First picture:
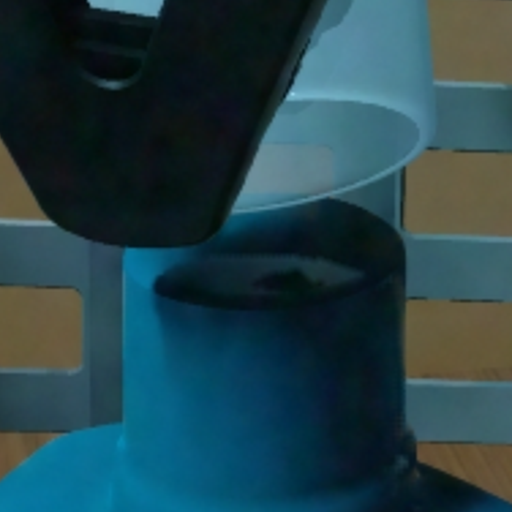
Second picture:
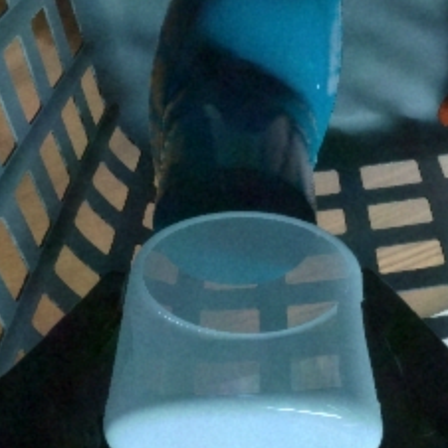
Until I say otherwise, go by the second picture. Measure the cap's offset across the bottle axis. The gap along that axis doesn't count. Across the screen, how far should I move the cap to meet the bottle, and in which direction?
2 mm to the left
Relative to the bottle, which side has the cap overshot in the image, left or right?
Right
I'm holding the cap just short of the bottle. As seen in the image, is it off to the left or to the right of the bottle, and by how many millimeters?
To the right, 2 mm
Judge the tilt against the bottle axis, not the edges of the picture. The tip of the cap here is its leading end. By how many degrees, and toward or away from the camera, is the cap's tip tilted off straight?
6.9 degrees, toward the camera.
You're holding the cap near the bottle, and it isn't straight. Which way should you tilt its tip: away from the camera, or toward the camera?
away
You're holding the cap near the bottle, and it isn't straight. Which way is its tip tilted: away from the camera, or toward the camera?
toward
